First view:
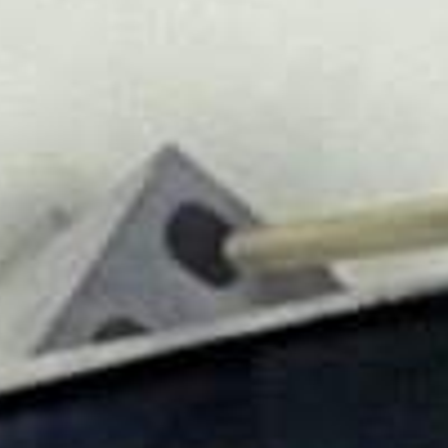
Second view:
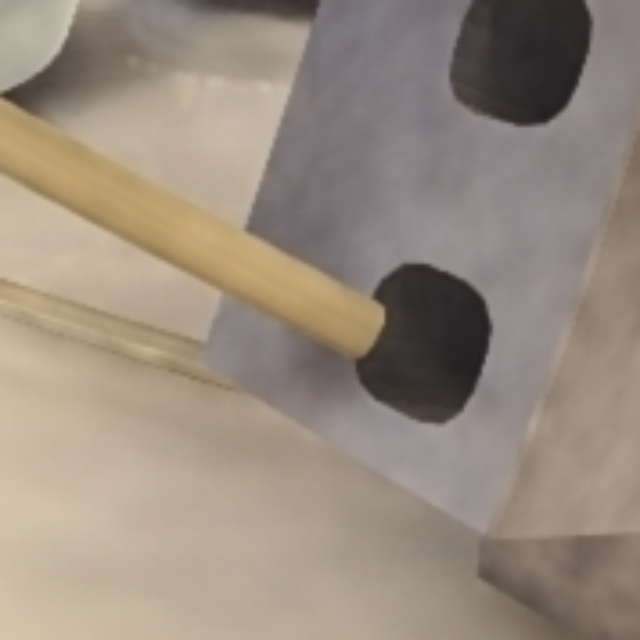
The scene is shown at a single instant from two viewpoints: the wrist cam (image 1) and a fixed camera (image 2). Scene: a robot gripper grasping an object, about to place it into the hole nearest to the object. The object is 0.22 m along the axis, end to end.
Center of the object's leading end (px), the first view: (240, 252)
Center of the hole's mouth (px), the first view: (206, 244)
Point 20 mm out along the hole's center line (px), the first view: (297, 172)
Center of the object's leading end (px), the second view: (359, 328)
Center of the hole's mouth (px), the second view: (420, 343)
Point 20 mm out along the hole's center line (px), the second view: (197, 304)
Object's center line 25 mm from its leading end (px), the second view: (48, 160)
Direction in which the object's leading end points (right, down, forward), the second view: [0.81, 0.48, 0.35]
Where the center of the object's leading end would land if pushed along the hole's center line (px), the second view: (382, 332)
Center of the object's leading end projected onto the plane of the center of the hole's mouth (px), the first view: (230, 260)
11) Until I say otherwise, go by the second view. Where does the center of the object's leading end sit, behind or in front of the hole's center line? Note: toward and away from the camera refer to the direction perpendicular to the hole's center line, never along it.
Behind
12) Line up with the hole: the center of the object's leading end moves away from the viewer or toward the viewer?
Toward
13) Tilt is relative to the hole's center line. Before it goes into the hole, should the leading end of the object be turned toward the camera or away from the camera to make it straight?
away
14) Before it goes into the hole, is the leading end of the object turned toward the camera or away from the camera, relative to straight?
toward
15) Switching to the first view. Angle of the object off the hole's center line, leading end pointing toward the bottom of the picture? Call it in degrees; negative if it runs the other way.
-18
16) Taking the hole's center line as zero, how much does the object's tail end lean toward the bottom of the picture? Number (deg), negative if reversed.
18
